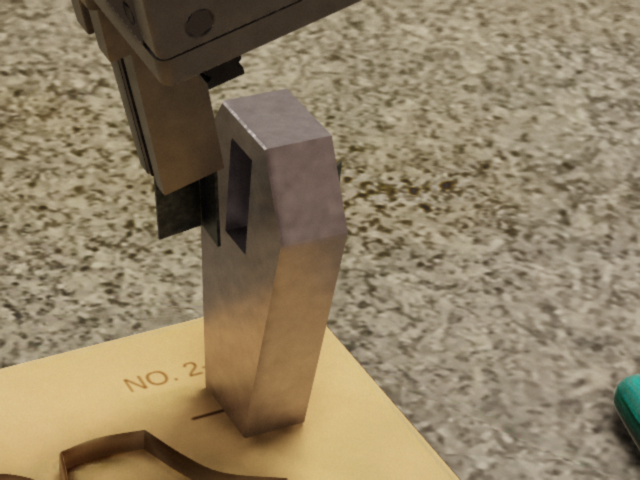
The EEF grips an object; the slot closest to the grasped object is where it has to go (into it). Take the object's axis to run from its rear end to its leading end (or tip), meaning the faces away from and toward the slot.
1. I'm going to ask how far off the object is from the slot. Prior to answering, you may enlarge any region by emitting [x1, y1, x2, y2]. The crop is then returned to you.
[80, 20, 350, 290]
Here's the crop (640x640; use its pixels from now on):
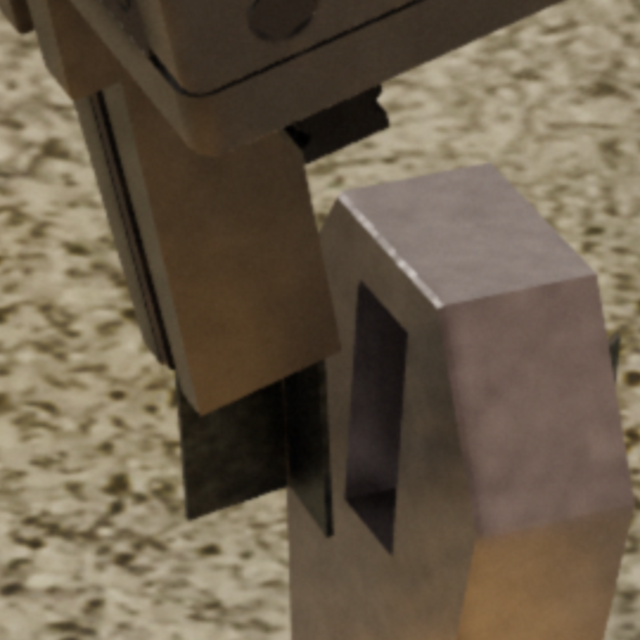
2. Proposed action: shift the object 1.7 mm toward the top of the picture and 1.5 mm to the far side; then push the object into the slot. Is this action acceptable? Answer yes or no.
No. That move goes the wrong way. Tilt the object's rear end 6.4 deg toward the top of the picture and 5.0 deg to the near side, pivoting on its leading end. Roll it 5.8 deg counterclockwise, as seen from its rear end. Move the object 1.7 mm toward the bottom of the picture and 1.5 mm to the far side. Then slide it straight in.
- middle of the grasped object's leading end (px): (308, 414)
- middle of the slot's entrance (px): (375, 418)
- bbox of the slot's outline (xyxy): [344, 276, 407, 557]
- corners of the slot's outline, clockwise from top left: (358, 276), (407, 333), (392, 557), (344, 499)
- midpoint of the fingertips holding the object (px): (240, 339)
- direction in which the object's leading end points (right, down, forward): [0.89, -0.32, 0.34]
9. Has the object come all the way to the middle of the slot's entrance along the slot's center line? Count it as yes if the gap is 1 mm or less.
no
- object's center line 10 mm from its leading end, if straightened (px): (215, 434)
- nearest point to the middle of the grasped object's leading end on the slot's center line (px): (306, 433)
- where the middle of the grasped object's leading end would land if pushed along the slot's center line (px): (377, 400)
